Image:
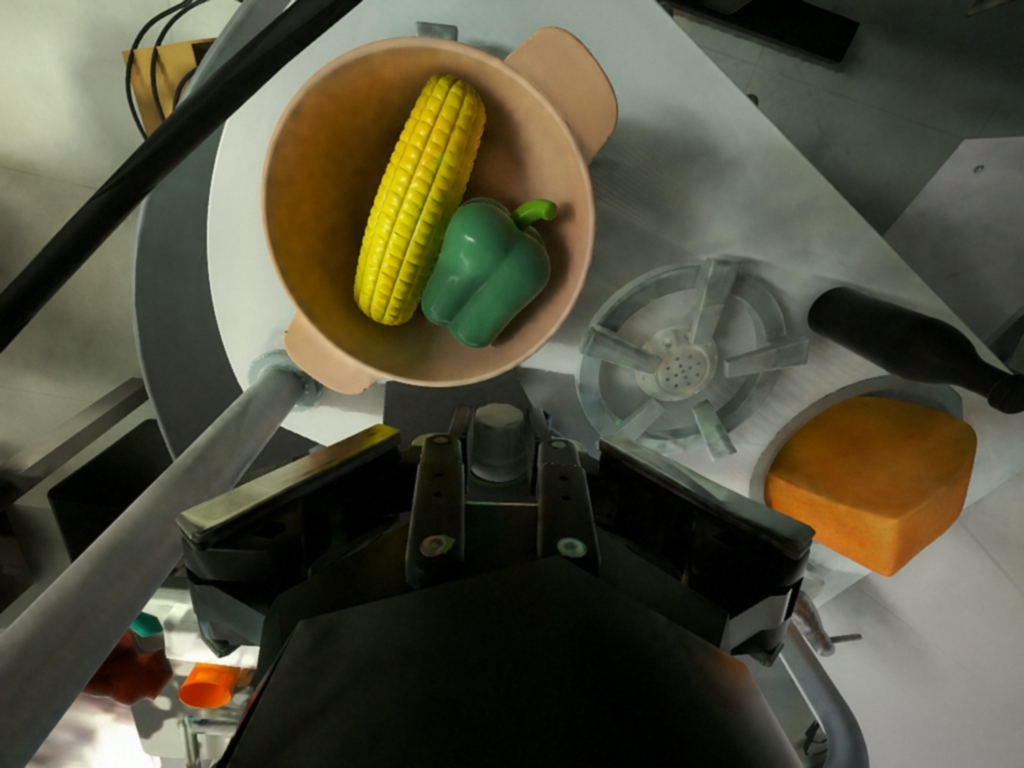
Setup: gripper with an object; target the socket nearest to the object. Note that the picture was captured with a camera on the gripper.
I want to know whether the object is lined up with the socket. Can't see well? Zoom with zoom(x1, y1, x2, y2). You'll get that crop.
zoom(430, 400, 550, 520)
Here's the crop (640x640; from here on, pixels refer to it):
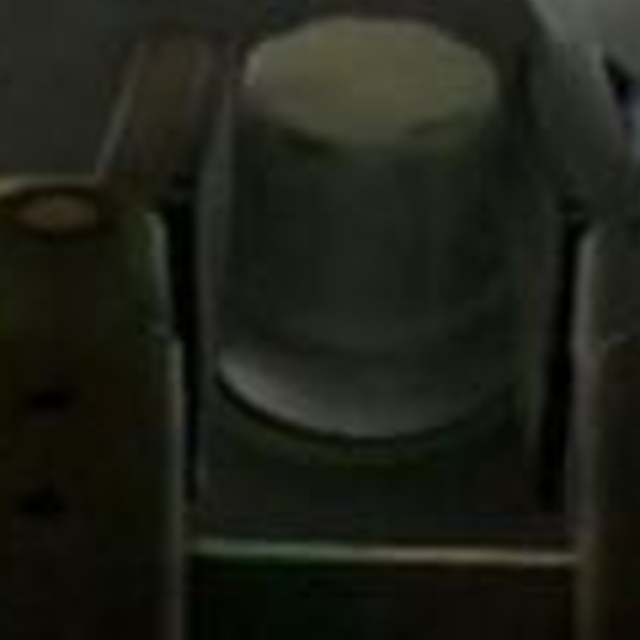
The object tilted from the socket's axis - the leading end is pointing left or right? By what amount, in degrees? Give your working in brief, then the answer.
Leading end at [366, 337]
20 mm back along its center line: [367, 123]
If it were straight, that would be at [352, 126]
The difference has a component of 15.1 px right
At about 13.38 px/mm, that's 15.1 / 13.38 = 1.1 mm
Its rear end leans asin(1.1 / 20) = 3° that way, so its leading end points left
=> 3° left
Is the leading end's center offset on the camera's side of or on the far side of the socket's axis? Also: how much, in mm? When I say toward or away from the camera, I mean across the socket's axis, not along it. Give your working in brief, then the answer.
Leading end at [366, 337], socket at [366, 324]
Gap along the axis ≈ 2.4 mm
Pushed straight in, it lands at [367, 361]
Its miss has a component of 36.9 px towards the camera
Scale that way ≈ 7.97 px/mm
Offset = 36.9 / 7.97 = 4.6 mm
=> 4.6 mm to the camera's side
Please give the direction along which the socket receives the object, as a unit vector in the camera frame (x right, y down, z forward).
[0.03, 0.88, 0.48]
